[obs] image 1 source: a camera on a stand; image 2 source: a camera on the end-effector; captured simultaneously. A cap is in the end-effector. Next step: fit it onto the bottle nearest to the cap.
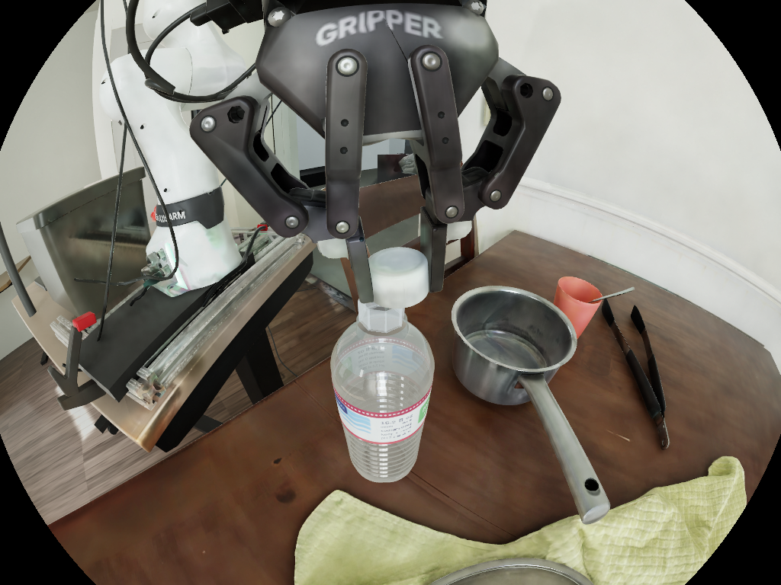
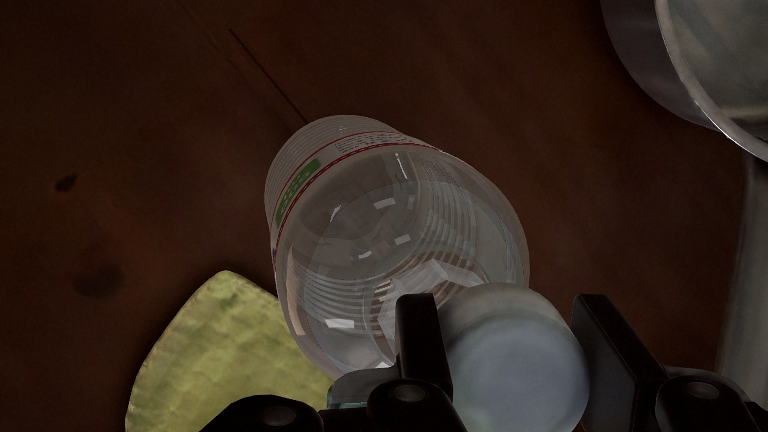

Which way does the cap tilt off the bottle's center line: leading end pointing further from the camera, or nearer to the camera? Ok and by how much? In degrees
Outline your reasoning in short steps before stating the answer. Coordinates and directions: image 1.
If it were straight, the cap would be seen about 57° from end-on
It's seen about 54° from end-on
Its back end leans 57 - 54 = 3° nearer to the camera, so its leading end points further from the camera
=> further, 3 deg
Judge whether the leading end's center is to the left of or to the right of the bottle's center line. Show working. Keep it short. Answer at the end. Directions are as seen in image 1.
Leading end at (398, 289), bottle at (381, 298)
Gap along the axis ≈ 6.4 mm
Pushed straight on, it lands at (398, 300)
Its miss has a component of 16.2 px to the right
Scale that way ≈ 1.96 px/mm
Offset = 16.2 / 1.96 = 8.3 mm
=> right
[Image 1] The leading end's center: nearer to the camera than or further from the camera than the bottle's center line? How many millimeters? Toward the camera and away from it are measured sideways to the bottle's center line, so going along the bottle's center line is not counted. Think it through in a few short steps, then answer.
Image 1: leading end at (398, 289), bottle at (381, 298)
Image 2: leading end at (494, 354), bottle at (448, 332)
Let g be the gap along the axis, d the offset away from image 1's camera, and s the offset to the right in image 1
s ≈ 8.3 mm
In image 1 it looks 4.3 mm out along the axis: 0.83 g + 0.56 d - 0.02 s = 4.3
In image 2 it looks 8.9 mm out along the axis: 0.37 g - 0.65 d + 0.66 s = 8.9
Solving: g = 6.5 mm, d = -1.6 mm
=> nearer, 1.6 mm
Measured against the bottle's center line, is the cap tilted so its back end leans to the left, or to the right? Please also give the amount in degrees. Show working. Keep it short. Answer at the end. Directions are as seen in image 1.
Leading end at (398, 289)
10 mm back along its center line: (397, 272)
If it were straight, that would be at (399, 272)
The difference has a component of 2.0 px to the left
At about 2.1 px/mm, that's 2.0 / 2.1 = 1.0 mm
Its back end leans asin(1.0 / 10) = 6° that way, so its leading end points to the right
=> left, 6 deg
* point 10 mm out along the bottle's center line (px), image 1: (381, 281)
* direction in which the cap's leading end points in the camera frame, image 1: [0.08, 0.80, 0.59]
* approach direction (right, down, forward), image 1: [-0.01, 0.84, 0.55]
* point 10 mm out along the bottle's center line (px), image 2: (460, 348)
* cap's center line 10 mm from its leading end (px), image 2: (504, 374)
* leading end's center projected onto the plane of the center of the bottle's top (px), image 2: (486, 344)
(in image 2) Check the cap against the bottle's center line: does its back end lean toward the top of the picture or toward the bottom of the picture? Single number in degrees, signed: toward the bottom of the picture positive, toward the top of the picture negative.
2
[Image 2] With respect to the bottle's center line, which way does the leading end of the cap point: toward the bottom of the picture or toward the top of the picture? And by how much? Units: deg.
up, 2 deg
